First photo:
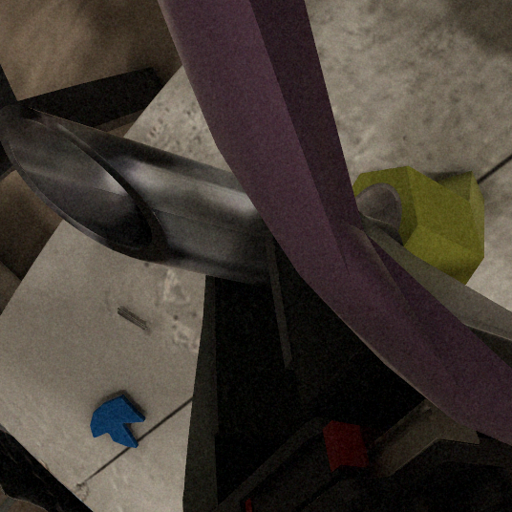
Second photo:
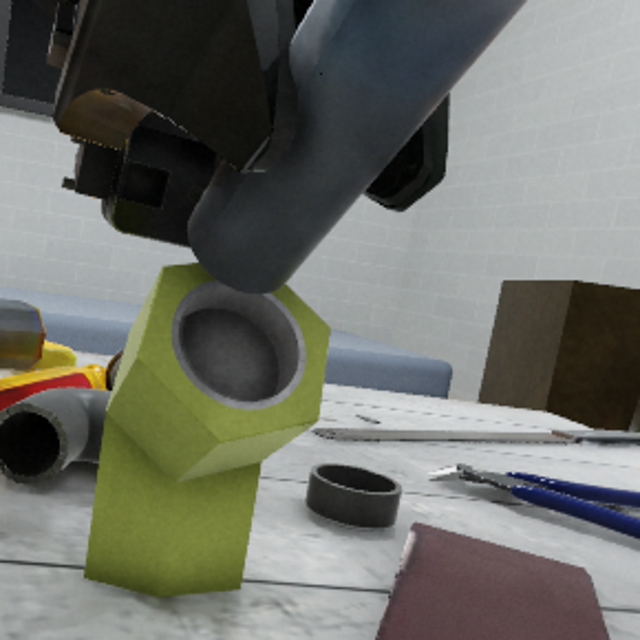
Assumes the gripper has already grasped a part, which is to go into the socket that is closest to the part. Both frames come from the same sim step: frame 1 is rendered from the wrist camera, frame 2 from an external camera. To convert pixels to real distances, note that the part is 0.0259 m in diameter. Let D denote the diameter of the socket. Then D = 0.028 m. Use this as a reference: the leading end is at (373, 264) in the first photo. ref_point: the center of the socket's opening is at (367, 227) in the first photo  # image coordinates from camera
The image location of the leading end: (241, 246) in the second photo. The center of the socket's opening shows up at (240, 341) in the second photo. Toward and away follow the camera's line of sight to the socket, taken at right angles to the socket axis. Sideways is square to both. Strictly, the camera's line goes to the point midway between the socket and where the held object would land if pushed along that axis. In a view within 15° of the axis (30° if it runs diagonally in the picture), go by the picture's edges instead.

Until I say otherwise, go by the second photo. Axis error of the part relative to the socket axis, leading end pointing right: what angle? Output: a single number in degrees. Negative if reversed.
-1

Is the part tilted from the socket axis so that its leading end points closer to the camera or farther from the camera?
Closer

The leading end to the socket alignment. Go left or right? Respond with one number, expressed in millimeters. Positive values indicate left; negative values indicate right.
-12

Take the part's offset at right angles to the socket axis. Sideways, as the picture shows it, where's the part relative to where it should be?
Too far left

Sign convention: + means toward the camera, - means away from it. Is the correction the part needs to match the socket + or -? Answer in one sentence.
The correction is +.

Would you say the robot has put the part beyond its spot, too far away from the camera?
Yes

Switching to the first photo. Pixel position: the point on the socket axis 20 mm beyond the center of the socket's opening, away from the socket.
(319, 205)

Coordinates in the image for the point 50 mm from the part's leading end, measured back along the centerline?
(223, 224)

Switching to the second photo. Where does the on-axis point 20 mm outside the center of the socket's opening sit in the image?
(278, 297)

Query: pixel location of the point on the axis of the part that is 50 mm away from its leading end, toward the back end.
(369, 63)

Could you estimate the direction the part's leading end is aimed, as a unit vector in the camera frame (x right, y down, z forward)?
[-0.37, 0.47, 0.80]

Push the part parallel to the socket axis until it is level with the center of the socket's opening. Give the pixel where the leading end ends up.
(231, 259)

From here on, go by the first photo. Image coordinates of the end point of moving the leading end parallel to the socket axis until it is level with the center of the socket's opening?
(387, 270)
